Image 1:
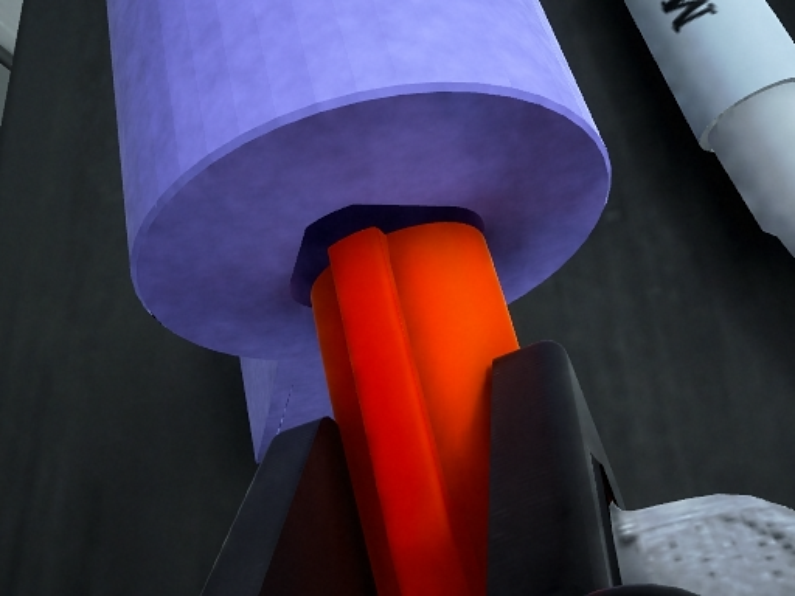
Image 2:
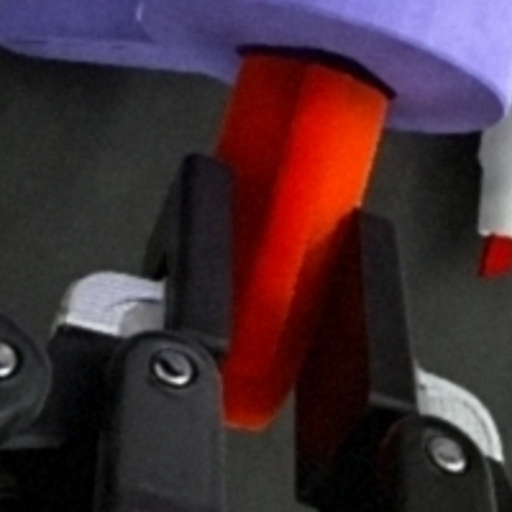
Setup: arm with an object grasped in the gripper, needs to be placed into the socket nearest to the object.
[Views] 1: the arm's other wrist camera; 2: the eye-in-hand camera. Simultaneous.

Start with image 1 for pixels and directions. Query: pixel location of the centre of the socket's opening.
(381, 258)

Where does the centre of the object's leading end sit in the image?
(392, 267)

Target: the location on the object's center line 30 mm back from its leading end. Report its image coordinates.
(454, 516)

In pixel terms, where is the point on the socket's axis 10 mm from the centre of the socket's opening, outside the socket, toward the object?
(401, 333)

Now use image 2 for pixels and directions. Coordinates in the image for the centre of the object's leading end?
(316, 79)

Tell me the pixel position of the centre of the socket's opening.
(316, 71)

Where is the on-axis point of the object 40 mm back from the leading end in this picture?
(241, 339)

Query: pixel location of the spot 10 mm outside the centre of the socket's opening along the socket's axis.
(298, 135)

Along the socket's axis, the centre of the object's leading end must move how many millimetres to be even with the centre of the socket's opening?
0.7 mm

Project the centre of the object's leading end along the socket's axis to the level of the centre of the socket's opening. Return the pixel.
(317, 74)

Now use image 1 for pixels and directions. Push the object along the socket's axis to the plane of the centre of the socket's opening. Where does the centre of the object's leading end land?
(391, 262)

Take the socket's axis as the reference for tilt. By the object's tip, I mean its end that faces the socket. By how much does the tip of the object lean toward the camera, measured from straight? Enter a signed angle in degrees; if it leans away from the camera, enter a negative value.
-2°

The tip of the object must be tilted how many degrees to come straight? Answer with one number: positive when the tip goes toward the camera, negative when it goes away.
+2°

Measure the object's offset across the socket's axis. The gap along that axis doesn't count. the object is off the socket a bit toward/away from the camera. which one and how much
away, 1.4 mm

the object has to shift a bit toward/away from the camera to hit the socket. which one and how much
toward, 1.4 mm

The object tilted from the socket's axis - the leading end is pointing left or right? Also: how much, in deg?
right, 1°

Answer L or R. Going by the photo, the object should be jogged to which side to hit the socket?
L

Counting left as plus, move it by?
1.0 mm

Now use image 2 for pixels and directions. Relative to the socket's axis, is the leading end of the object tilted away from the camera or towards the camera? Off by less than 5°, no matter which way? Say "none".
none

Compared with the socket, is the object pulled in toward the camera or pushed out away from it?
Pushed out

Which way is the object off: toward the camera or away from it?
Away from the camera, 1.8 mm.
